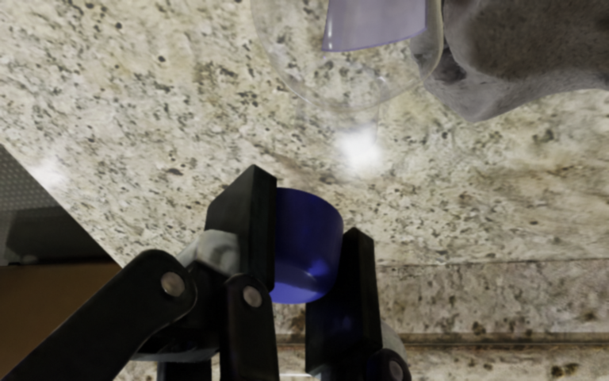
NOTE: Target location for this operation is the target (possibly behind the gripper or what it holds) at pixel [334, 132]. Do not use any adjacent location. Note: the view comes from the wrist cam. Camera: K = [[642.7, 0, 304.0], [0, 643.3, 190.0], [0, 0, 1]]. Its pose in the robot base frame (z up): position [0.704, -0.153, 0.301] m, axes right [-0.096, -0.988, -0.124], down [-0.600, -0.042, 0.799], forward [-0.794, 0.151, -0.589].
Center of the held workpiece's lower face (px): (288,219)
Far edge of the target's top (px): (330,158)
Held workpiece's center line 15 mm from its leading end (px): (280,266)
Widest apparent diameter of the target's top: 85 px
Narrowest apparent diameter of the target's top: 57 px
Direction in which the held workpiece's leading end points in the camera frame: [0.14, -0.80, 0.59]

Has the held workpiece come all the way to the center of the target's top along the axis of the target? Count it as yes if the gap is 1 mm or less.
No
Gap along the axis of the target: 30 mm
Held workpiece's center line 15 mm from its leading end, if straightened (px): (280,266)
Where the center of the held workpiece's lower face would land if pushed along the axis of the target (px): (301,140)
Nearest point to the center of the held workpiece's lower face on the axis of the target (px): (324,213)

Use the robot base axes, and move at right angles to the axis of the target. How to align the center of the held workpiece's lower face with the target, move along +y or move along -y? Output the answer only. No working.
-y

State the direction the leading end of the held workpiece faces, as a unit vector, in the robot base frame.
[0.00, -0.01, -1.00]

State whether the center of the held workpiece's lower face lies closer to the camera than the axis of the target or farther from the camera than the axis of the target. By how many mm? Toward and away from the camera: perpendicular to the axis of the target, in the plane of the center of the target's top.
6 mm farther

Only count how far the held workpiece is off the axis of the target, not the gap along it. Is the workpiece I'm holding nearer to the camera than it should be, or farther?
It's farther than it should be.

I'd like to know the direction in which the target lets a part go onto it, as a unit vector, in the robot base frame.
[0.00, 0.00, -1.00]

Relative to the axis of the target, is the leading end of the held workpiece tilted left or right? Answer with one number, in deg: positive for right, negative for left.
+1
